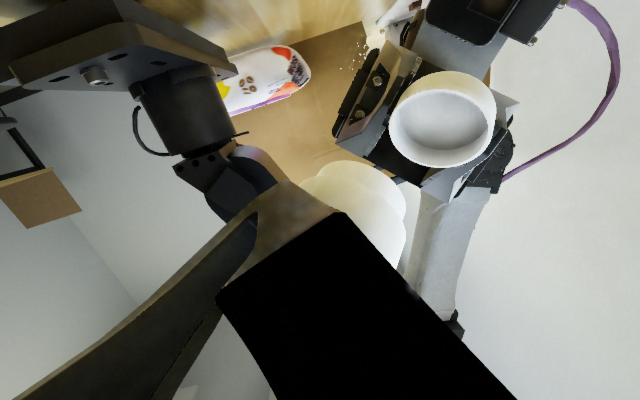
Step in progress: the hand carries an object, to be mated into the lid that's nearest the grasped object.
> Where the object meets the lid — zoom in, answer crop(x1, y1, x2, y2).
crop(220, 0, 530, 310)
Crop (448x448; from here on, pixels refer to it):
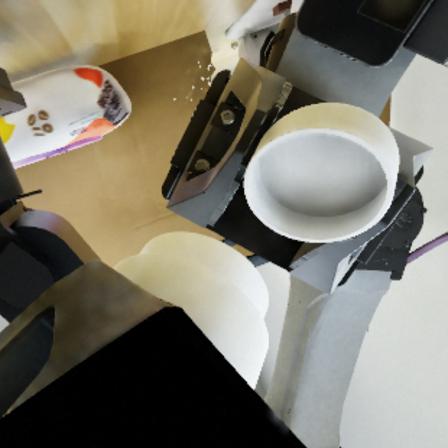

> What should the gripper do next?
Tilt the object's tail end 5° away from the viewer, pivoting on its leading end. Move the object 1.46 cm to the right and 0.33 cm toward the viewer. Then slide it straight in.

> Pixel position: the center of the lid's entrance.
x=311, y=192

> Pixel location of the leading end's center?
x=199, y=286

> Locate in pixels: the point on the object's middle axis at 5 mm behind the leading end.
x=190, y=303

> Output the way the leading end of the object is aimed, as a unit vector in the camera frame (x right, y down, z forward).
[0.45, -0.70, 0.55]

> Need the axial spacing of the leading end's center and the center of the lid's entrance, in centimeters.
3.54 cm

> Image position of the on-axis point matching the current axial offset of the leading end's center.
x=271, y=305

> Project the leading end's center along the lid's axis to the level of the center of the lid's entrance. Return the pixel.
x=250, y=184

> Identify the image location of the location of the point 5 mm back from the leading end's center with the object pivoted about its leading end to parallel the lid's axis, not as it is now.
x=190, y=304
